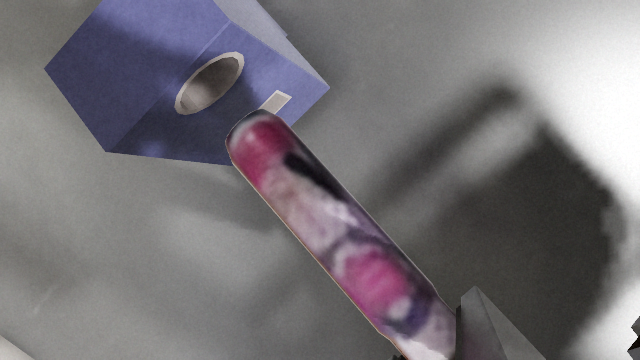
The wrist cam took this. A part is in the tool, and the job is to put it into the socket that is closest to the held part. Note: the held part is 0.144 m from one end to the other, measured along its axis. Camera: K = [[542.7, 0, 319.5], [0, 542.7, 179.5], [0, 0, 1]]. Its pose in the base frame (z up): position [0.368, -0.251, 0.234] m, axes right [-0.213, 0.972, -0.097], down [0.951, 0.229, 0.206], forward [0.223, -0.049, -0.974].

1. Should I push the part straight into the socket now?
Yes. It's lined up and straight, so slide it straight in.
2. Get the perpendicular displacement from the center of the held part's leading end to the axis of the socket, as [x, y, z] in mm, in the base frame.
[-0.2, 0.1, 0.1]
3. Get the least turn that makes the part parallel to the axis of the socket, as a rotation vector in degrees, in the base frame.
[1, 0, -2]
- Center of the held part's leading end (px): (244, 127)
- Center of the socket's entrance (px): (210, 84)
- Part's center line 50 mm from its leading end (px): (382, 281)
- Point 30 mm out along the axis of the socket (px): (283, 172)
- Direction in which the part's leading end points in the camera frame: [-0.65, -0.73, 0.21]
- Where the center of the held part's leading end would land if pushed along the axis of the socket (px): (209, 84)
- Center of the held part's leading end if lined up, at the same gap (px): (245, 126)
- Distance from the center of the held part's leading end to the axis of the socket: 0 mm
